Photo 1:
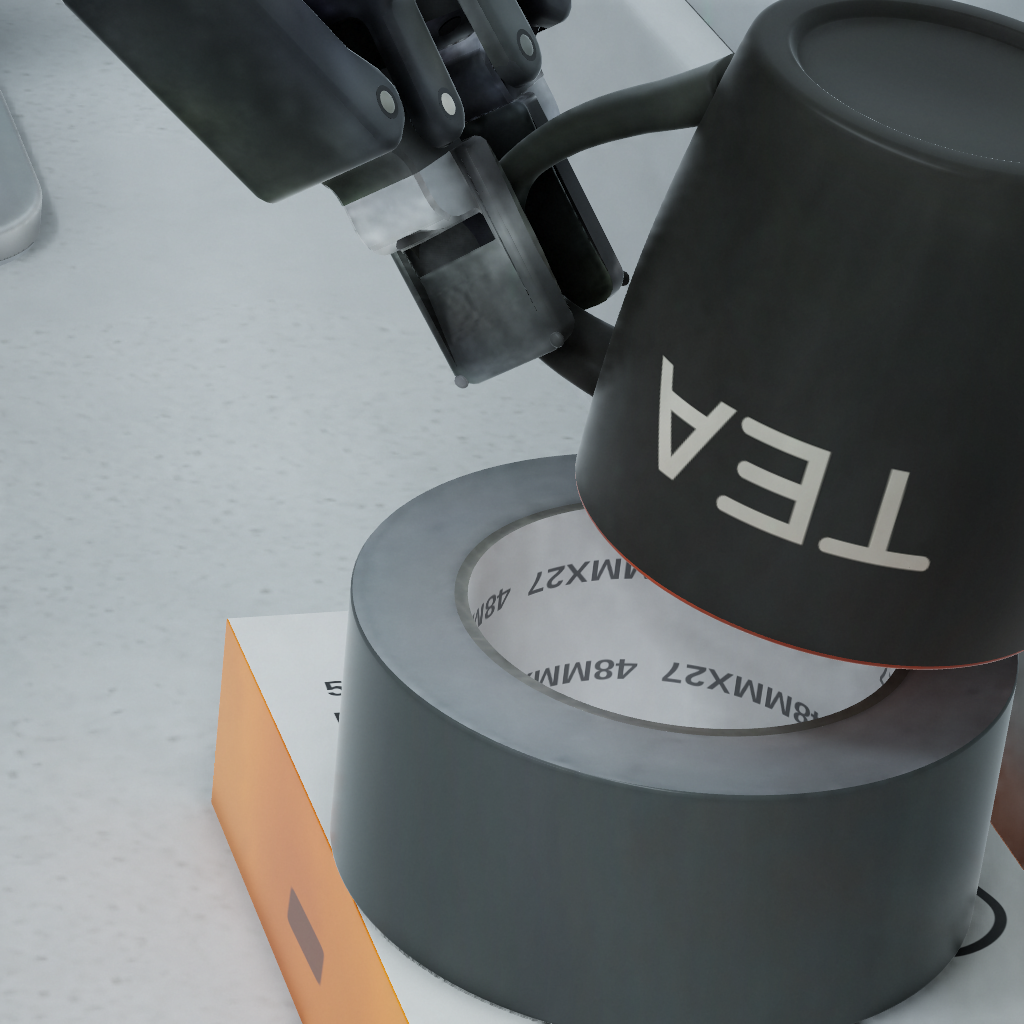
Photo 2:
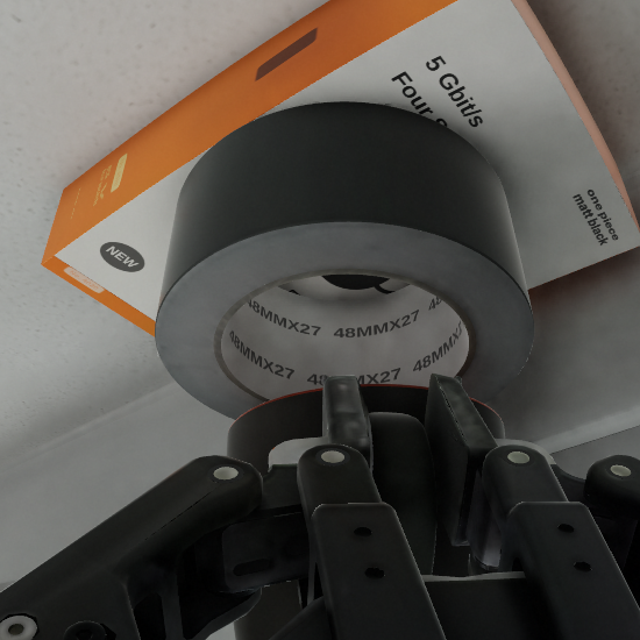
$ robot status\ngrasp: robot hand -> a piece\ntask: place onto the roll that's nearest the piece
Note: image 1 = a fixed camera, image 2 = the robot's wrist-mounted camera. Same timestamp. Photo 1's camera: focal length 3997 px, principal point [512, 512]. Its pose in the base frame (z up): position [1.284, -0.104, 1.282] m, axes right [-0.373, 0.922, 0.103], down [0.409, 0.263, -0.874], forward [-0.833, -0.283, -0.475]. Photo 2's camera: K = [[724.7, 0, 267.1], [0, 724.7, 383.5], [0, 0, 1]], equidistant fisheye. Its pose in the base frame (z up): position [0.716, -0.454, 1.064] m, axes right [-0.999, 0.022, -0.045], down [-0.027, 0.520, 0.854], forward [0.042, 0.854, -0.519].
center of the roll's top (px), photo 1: [685, 610]
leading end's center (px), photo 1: [822, 527]
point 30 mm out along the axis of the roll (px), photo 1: [707, 458]
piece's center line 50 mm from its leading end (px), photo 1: [901, 273]
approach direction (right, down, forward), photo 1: [-0.10, 0.87, 0.48]
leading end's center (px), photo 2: [365, 438]
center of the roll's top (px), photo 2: [345, 354]
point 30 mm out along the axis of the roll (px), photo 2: [346, 441]
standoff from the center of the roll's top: 18.9 mm
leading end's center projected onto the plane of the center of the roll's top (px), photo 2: [364, 388]
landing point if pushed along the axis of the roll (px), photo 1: [807, 622]

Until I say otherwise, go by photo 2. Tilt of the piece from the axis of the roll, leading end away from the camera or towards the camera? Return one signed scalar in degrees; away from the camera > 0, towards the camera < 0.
-7

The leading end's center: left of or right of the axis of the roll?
right

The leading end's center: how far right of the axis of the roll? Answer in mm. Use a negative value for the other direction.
6.0

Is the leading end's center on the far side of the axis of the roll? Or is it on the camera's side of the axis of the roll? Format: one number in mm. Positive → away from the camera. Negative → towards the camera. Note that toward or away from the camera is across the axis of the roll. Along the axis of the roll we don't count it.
20.5

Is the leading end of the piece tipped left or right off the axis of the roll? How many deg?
0 degrees

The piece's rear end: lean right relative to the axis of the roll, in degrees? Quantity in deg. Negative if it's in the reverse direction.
0
